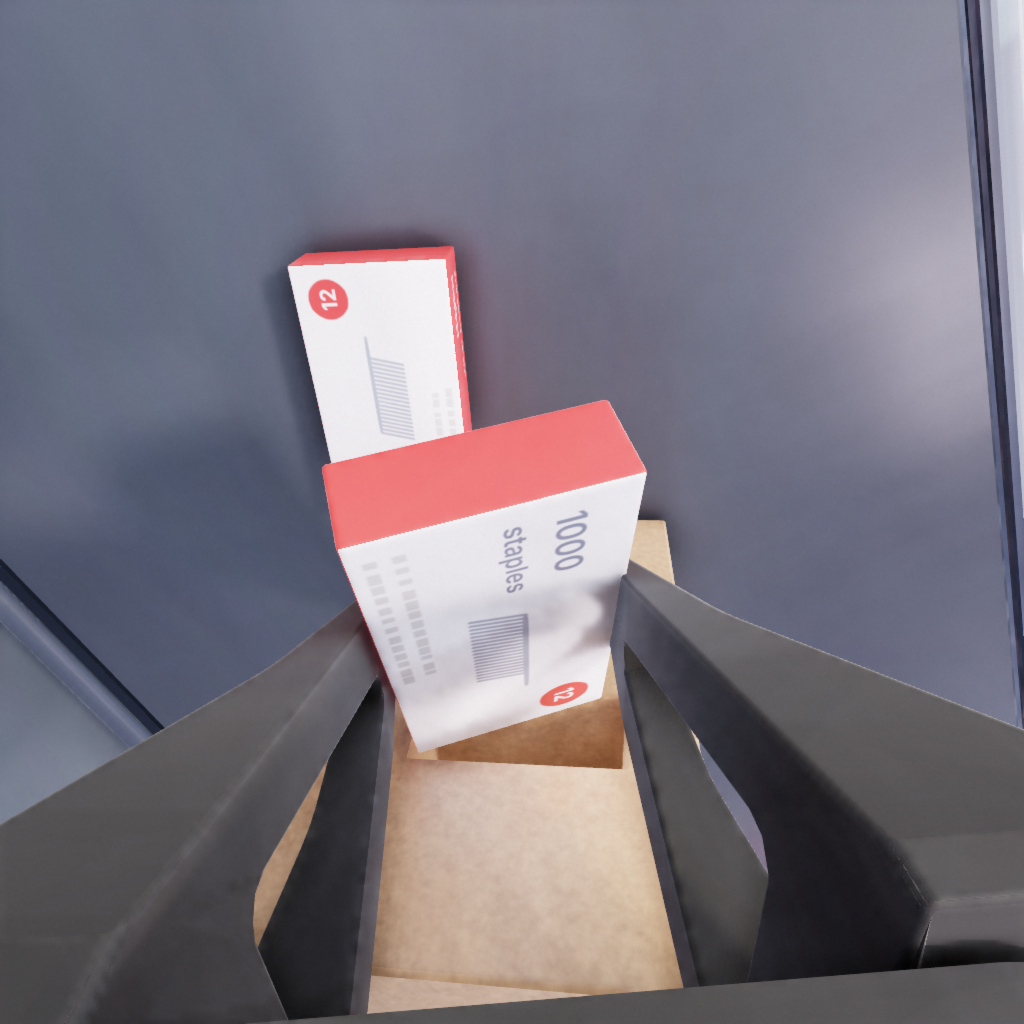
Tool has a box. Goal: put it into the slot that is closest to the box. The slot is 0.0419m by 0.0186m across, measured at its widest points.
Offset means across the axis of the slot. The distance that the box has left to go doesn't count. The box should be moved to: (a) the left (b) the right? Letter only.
b

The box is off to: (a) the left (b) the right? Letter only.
a

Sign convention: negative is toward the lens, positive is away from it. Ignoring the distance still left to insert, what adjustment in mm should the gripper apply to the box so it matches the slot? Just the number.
-1.2

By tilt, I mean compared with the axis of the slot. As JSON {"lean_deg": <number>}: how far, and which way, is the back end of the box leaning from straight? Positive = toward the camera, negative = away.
{"lean_deg": 21.4}

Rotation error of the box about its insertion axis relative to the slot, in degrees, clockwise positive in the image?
-21.7

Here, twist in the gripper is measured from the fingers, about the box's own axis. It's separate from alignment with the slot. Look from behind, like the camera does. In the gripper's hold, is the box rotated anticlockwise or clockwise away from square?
It's rotated anticlockwise by 12.9 degrees.
